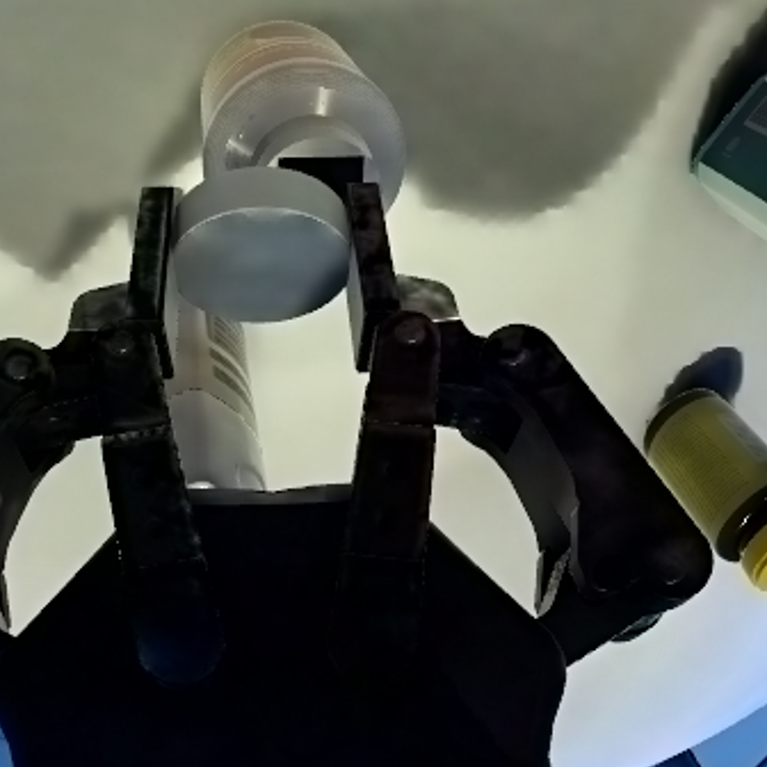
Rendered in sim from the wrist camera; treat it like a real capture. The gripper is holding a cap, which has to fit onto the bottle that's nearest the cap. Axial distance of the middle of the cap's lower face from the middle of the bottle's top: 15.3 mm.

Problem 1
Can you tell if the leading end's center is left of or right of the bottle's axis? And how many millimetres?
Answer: 15.5 mm left
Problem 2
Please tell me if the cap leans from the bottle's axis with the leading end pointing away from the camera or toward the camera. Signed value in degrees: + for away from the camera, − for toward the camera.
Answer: -22
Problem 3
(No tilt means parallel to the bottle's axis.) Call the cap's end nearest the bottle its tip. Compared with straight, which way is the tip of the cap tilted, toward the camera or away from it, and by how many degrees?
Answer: Toward the camera, 22°
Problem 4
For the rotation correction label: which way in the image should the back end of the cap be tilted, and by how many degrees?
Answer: Right, 9°
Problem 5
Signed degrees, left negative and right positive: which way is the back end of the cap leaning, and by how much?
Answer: -9°
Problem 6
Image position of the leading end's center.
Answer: [260, 229]
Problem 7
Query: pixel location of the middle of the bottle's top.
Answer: [319, 197]
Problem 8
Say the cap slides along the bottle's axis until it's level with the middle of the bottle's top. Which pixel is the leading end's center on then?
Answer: [254, 202]
